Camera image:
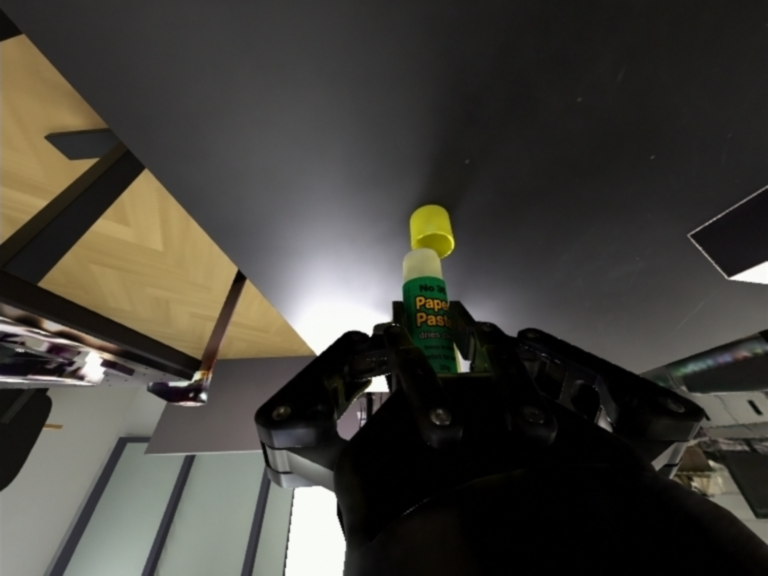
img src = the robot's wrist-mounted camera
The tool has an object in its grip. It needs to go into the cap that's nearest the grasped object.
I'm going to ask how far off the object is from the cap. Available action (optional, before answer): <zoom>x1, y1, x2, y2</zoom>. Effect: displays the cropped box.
<zoom>310, 180, 510, 380</zoom>
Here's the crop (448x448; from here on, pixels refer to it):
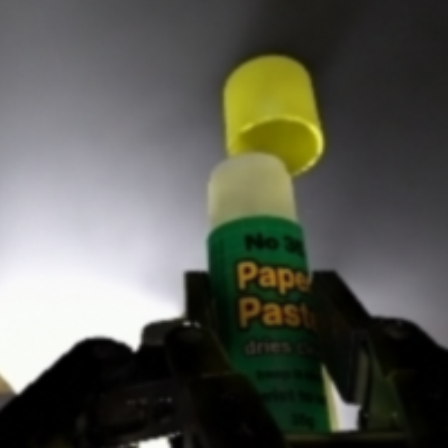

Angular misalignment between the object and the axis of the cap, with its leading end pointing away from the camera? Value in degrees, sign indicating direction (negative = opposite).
-7

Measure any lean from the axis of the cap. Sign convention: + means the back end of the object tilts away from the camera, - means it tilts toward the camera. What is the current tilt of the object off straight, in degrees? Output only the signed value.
+7

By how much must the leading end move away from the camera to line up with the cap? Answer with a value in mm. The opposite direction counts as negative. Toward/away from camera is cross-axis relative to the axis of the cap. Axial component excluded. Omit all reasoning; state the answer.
-5.6

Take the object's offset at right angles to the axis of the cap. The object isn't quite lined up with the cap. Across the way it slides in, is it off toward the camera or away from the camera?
away
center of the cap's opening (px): [275, 150]
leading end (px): [248, 173]
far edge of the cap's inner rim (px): [277, 177]
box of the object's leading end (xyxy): [210, 151, 285, 193]
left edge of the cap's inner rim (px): [232, 156]
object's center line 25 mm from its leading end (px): [254, 240]
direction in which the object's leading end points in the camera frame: [-0.02, -0.89, 0.45]
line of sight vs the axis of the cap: 48 degrees
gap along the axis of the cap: 3.2 mm
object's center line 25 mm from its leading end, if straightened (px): [254, 235]
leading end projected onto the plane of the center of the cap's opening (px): [247, 166]
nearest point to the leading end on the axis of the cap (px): [276, 158]
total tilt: 7 degrees
